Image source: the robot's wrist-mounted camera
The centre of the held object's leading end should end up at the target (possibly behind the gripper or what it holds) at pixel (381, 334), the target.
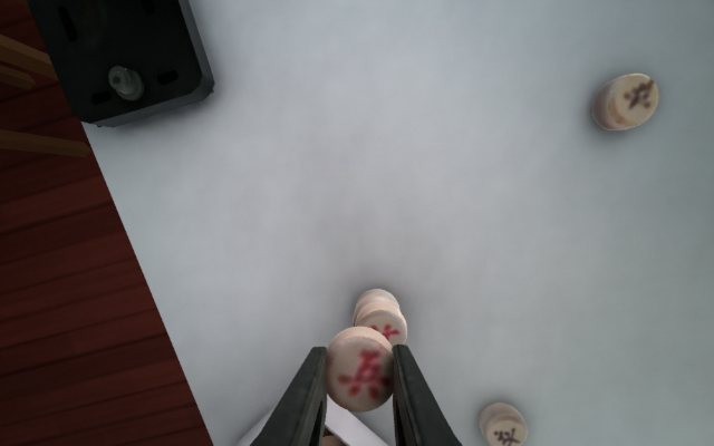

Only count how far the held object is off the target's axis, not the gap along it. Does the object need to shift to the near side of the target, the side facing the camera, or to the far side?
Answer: far
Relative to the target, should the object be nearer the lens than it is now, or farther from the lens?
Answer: Farther
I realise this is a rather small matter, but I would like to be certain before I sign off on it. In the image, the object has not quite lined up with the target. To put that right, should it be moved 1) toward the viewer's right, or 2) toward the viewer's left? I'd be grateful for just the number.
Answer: 1
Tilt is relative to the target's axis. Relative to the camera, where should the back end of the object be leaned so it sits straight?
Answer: Away from the camera
